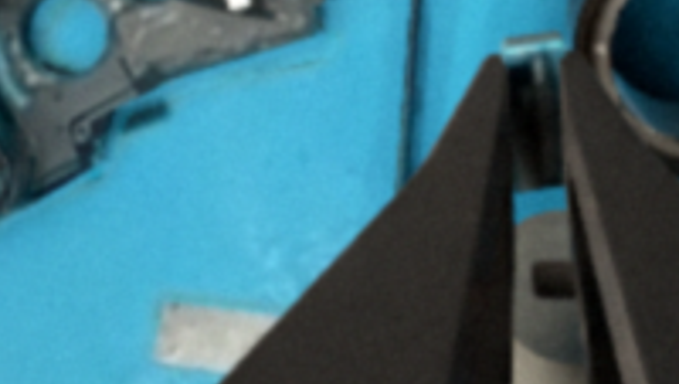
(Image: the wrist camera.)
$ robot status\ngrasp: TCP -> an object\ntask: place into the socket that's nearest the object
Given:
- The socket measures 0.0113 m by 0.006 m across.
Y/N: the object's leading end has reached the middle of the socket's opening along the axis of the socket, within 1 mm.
No
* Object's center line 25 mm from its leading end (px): (533, 62)
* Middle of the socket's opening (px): (568, 279)

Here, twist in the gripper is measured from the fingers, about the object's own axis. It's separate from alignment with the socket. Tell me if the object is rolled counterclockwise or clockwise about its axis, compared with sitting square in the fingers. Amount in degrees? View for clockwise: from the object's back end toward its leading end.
Counterclockwise, 7°

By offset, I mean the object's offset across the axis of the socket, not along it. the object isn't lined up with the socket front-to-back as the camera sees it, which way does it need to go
forward, toward the camera

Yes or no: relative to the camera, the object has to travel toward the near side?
Yes
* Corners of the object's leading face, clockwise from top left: (510, 175), (565, 167), (570, 188), (513, 196)
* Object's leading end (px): (540, 181)
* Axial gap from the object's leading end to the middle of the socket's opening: 0.0133 m
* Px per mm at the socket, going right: 6.3

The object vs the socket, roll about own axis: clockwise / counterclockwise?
Counterclockwise
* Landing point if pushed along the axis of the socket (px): (537, 238)
